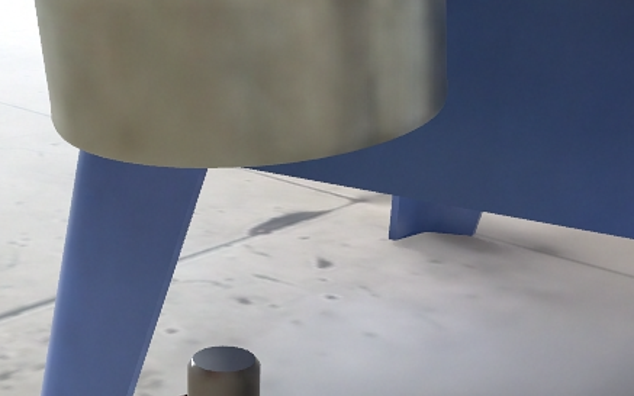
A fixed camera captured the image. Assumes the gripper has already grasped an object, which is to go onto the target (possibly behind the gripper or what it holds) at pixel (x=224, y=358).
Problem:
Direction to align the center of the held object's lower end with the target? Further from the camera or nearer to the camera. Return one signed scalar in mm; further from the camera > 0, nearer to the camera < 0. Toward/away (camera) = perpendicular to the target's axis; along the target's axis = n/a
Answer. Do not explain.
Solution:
-7.5
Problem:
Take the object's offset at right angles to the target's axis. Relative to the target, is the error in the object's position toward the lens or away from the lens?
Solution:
Away from the lens
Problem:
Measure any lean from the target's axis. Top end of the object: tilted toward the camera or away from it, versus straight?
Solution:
Toward
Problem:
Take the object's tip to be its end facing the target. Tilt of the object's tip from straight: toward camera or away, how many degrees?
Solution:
Away, 4°
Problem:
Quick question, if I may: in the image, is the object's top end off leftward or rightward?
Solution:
It is off 6° leftward.
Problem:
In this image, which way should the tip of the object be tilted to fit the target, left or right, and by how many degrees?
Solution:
Left, 6 degrees
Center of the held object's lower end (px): [251, 101]
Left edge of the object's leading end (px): [54, 114]
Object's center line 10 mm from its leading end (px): [245, 34]
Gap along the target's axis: 39.2 mm
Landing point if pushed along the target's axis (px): [247, 339]
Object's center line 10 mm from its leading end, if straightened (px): [252, 33]
